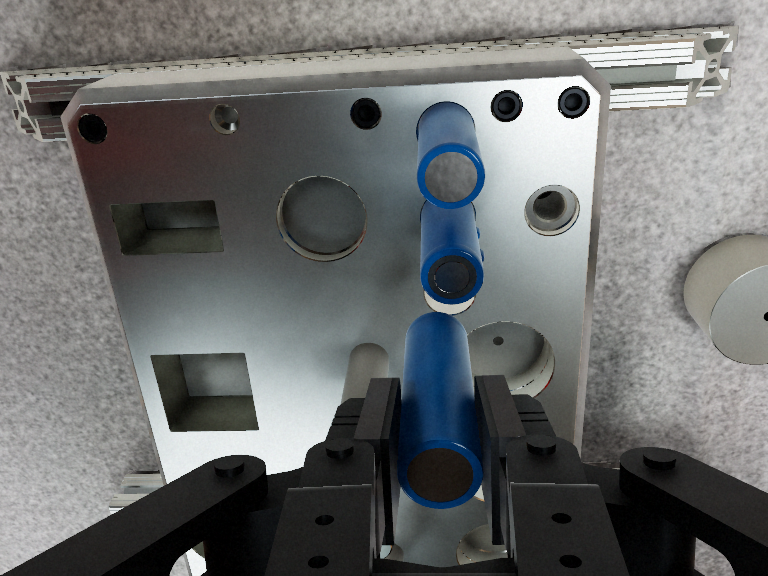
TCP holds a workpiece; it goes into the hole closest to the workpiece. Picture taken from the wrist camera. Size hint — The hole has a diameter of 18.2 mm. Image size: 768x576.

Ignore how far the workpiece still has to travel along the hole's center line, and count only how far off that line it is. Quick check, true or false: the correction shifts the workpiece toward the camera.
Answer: False
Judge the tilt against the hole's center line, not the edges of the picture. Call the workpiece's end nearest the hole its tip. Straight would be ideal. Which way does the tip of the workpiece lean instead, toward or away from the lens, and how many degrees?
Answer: Away from the lens, 5°
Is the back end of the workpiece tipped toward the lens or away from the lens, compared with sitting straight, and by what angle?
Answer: Toward the lens, 5°
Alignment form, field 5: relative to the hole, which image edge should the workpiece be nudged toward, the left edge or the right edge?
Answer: Right edge
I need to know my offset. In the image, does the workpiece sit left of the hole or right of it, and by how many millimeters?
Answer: Left of it, 5 mm
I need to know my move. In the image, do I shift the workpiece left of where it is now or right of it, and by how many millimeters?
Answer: Right of it, 5 mm
